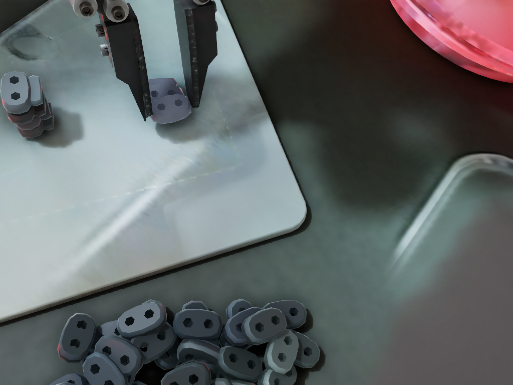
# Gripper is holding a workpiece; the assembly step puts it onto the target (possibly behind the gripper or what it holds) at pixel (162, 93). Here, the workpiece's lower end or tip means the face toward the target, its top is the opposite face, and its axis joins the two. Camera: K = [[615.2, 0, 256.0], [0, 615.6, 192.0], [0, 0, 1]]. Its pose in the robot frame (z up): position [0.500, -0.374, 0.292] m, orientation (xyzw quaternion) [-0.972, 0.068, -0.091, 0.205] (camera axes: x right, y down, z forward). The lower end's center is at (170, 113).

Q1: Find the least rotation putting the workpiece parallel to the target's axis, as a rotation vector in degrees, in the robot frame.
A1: [4, 2, 0]
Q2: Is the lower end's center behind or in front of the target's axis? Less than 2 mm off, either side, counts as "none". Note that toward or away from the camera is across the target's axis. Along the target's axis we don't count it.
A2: in front
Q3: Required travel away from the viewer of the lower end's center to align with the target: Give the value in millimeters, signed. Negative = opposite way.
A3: 13.7
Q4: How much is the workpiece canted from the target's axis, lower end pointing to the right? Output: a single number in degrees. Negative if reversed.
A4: 2.3
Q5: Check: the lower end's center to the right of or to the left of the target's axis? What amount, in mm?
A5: right, 4.1 mm
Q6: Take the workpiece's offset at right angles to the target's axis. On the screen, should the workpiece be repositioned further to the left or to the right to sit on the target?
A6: It should be repositioned further to the left.
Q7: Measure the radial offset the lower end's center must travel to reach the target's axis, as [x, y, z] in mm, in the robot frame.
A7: [-2.1, 14.2, 0.0]
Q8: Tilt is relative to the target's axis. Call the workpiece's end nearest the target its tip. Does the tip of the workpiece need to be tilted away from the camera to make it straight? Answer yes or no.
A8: yes
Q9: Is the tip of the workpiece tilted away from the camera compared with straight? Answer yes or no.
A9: no
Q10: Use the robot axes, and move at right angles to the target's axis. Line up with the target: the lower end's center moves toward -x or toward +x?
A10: -x
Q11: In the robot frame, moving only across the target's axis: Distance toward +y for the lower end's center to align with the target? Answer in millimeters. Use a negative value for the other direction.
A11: 14.2
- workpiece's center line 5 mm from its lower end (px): (169, 107)
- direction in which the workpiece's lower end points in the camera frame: [-0.11, 0.47, 0.87]
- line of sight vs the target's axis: 33.3 deg
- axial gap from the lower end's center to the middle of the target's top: 2.8 mm
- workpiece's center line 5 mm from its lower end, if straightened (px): (170, 107)
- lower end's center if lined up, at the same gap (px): (162, 90)
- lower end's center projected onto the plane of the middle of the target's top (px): (169, 116)
